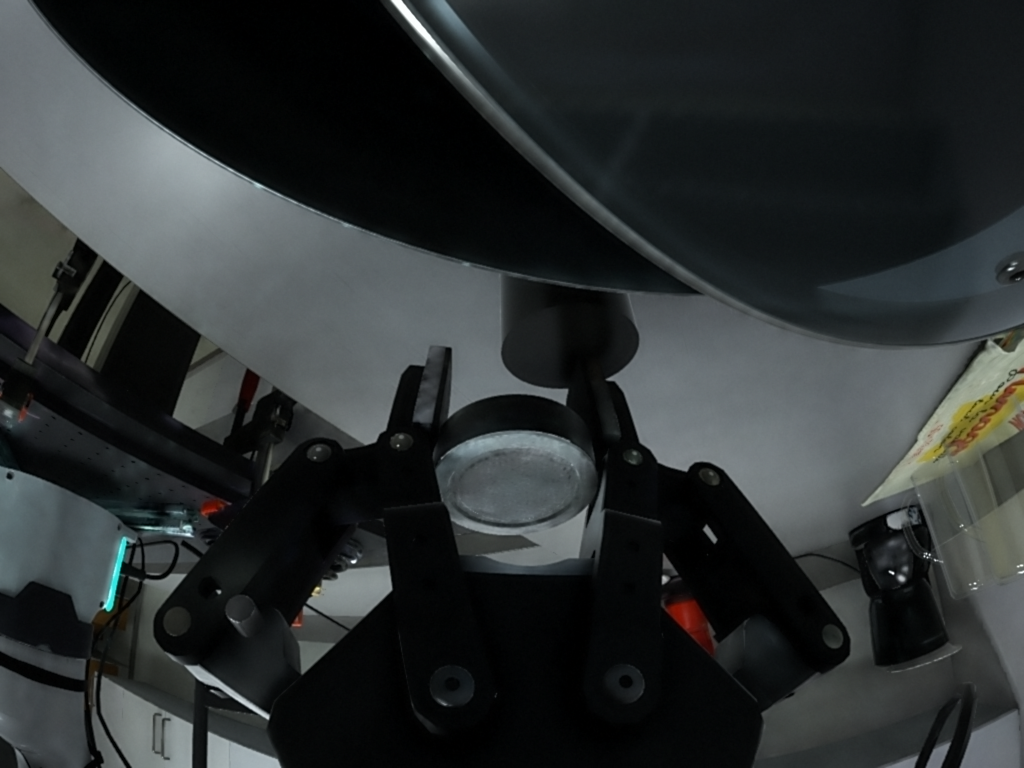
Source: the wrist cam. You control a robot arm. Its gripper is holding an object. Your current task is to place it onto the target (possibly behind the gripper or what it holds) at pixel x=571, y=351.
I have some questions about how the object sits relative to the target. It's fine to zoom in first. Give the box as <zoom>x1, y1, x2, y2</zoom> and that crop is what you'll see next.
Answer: <zoom>250, 140, 730, 620</zoom>
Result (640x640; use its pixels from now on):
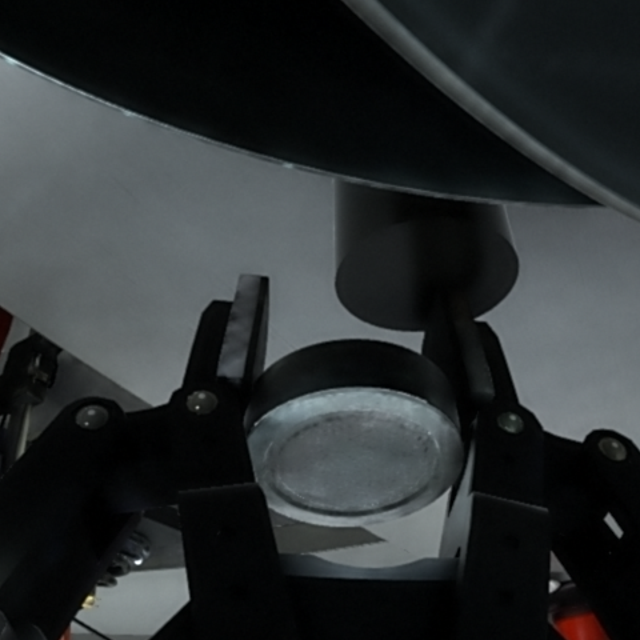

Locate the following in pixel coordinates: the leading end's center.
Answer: (350, 416)

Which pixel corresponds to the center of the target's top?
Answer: (428, 282)

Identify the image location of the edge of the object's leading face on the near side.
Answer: (336, 338)

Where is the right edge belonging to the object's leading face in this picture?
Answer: (455, 405)

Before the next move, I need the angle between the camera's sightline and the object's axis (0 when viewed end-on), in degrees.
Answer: 49

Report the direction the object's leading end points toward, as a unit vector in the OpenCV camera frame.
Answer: [-0.04, -0.65, 0.76]

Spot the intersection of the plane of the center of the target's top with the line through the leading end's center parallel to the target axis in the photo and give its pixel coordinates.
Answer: (344, 290)

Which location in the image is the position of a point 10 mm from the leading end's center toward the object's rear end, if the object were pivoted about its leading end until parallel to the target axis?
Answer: (352, 464)

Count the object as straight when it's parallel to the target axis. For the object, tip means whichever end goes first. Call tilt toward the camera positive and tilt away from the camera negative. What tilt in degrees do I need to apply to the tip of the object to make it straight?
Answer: +15°

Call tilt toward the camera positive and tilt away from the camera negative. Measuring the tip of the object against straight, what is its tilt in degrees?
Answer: -15°

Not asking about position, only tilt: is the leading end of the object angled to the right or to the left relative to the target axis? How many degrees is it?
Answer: 1° left

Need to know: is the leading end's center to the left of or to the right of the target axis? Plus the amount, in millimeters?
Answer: 18 mm left

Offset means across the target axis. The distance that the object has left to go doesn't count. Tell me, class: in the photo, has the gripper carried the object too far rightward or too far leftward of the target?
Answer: It has carried it too far leftward.

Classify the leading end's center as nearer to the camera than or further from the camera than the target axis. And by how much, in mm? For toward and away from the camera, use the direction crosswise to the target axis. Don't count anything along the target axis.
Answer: 0 mm
